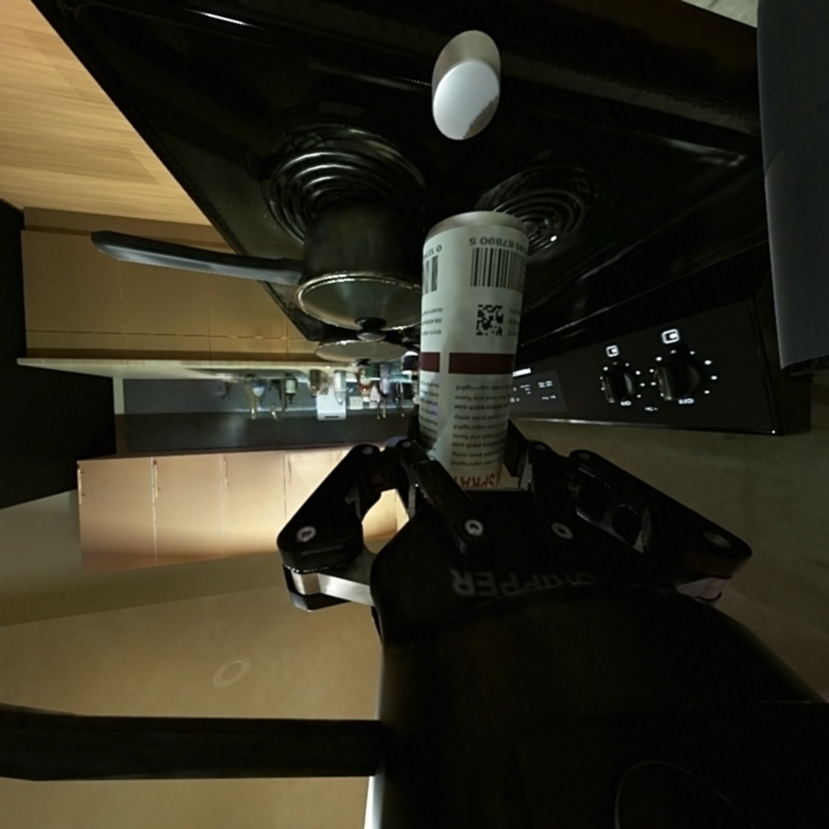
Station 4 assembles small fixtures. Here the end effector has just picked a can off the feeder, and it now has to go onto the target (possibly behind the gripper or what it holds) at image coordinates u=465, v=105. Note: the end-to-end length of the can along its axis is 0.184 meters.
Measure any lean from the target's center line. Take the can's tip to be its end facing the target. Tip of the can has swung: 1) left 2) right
2

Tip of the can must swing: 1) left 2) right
1

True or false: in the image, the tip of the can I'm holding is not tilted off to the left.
True

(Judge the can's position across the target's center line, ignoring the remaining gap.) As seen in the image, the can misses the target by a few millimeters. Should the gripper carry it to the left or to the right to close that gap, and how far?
To the left, 2.8 mm

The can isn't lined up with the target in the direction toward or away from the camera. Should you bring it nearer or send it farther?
Nearer

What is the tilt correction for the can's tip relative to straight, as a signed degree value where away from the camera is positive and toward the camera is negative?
+12°

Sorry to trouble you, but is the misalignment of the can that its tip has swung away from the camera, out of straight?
No

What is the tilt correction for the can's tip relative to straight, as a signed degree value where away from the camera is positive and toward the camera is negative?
+12°
